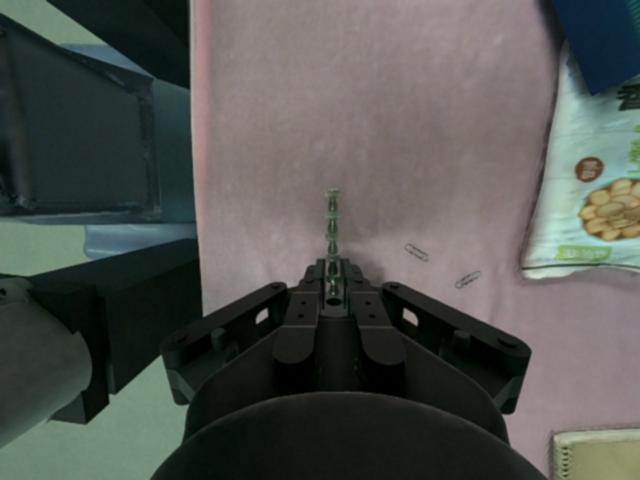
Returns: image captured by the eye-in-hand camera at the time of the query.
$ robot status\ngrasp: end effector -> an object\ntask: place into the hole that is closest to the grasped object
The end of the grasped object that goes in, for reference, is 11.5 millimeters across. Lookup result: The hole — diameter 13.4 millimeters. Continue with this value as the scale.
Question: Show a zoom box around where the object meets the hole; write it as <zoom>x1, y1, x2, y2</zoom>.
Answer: <zoom>280, 230, 380, 330</zoom>
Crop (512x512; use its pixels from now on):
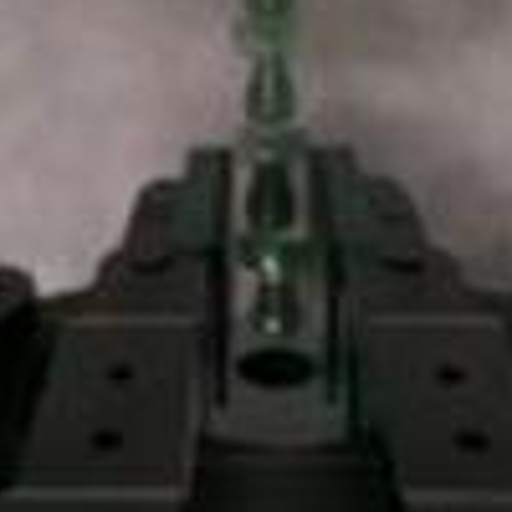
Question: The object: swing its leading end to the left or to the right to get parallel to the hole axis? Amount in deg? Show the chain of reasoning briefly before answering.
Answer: Leading end at (277, 336)
50 mm back along its center line: (273, 7)
If it were straight, that would be at (274, 10)
The difference has a component of 1.5 px to the left
At about 6.85 px/mm, that's 1.5 / 6.85 = 0.2 mm
Its rear end leans asin(0.2 / 50) = 0° that way
Final answer: 0 deg
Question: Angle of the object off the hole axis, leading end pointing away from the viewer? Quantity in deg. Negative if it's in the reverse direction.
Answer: -7
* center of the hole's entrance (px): (277, 367)
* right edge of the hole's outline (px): (320, 367)
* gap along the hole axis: 7.0 mm
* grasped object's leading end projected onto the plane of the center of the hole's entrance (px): (277, 379)
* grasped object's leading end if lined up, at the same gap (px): (276, 325)
